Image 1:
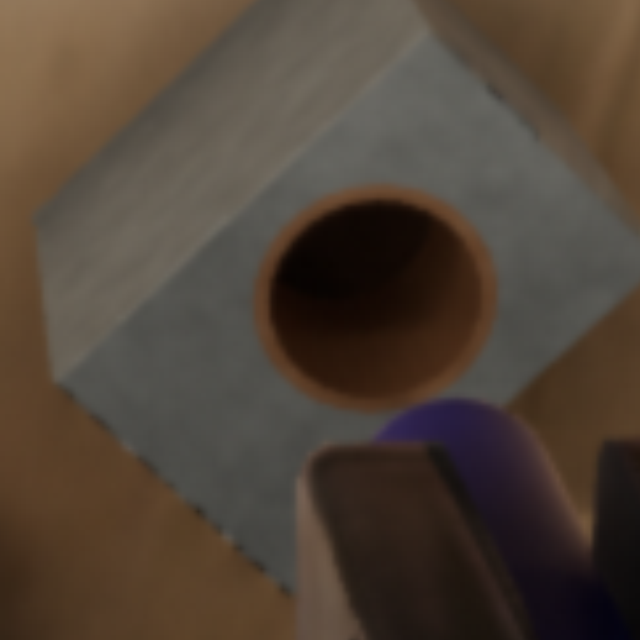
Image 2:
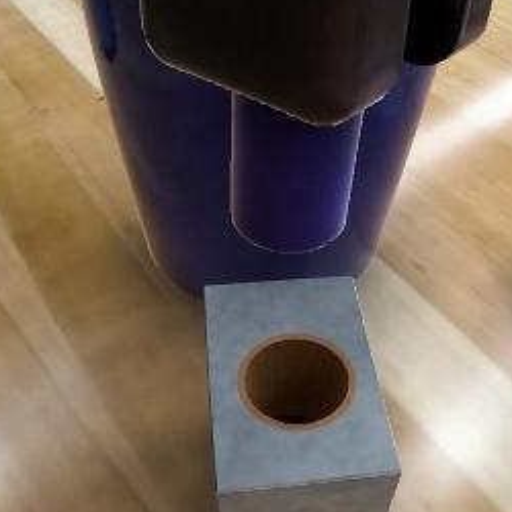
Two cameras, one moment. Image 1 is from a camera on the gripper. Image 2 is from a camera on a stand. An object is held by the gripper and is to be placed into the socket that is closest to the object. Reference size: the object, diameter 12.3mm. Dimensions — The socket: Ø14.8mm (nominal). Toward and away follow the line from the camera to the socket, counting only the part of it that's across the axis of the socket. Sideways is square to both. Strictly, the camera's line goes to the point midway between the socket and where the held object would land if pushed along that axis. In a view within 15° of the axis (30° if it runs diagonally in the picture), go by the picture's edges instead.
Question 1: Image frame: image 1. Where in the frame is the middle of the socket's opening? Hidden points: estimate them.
(375, 300)

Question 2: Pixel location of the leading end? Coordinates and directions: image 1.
(450, 488)

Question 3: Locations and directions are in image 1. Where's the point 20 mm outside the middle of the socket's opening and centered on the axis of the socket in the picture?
(420, 405)

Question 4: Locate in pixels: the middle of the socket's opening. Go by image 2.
(296, 379)

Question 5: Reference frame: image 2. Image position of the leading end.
(288, 217)

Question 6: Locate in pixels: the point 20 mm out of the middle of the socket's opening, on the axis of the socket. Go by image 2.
(302, 279)

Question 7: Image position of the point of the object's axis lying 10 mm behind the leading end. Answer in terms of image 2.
(294, 139)

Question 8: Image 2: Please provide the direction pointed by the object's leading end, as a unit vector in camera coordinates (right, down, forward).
[-0.15, 0.60, 0.78]

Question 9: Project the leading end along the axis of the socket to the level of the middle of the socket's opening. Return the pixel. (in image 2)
(283, 375)

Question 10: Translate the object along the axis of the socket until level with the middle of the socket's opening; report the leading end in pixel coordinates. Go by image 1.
(383, 326)

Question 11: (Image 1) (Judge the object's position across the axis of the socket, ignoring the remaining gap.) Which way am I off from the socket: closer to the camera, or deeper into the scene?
Deeper into the scene.

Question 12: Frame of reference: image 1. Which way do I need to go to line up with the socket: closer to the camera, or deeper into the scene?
Closer to the camera.

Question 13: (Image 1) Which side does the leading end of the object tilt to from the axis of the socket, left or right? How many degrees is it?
1° right

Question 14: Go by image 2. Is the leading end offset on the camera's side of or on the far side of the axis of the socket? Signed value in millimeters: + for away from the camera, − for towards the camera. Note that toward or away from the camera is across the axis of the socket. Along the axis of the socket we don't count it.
+0.7
